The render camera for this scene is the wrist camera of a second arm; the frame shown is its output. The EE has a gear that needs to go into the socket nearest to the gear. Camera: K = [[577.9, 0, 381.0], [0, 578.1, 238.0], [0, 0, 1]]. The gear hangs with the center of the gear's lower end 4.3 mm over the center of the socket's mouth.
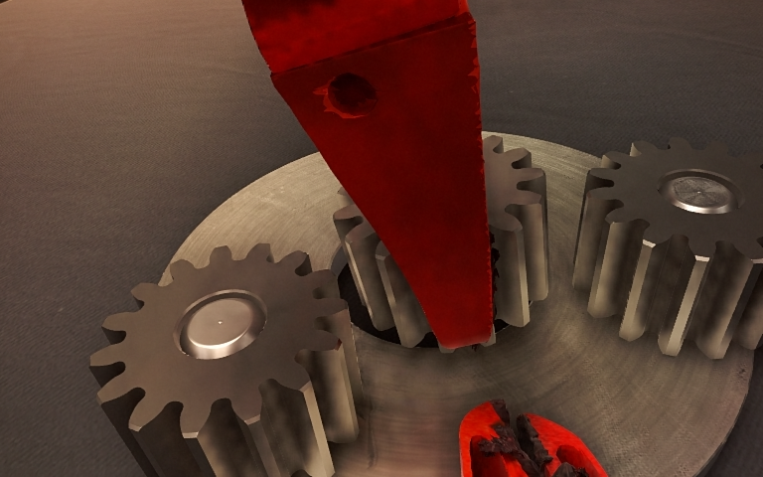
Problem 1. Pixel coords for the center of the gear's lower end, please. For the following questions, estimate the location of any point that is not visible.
(452, 278)
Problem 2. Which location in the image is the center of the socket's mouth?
(431, 266)
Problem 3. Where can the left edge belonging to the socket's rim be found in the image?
(329, 268)
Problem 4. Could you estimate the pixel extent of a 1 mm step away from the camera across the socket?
2.7
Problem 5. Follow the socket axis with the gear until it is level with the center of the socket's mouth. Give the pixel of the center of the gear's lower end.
(453, 292)
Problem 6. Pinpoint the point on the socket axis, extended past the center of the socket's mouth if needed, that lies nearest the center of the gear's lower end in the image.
(431, 252)
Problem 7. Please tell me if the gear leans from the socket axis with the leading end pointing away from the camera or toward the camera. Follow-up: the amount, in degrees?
Away, 1.9 degrees
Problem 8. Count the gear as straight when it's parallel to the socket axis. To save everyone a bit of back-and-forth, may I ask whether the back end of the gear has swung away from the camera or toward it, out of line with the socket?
Toward
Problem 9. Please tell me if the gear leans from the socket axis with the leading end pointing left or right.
Right
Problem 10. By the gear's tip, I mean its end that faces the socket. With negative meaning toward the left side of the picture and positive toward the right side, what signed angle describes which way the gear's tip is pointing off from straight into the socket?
+7.2°
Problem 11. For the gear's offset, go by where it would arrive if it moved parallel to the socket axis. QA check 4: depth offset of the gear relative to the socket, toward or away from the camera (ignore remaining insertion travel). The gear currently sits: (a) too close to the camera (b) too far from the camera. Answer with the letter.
a
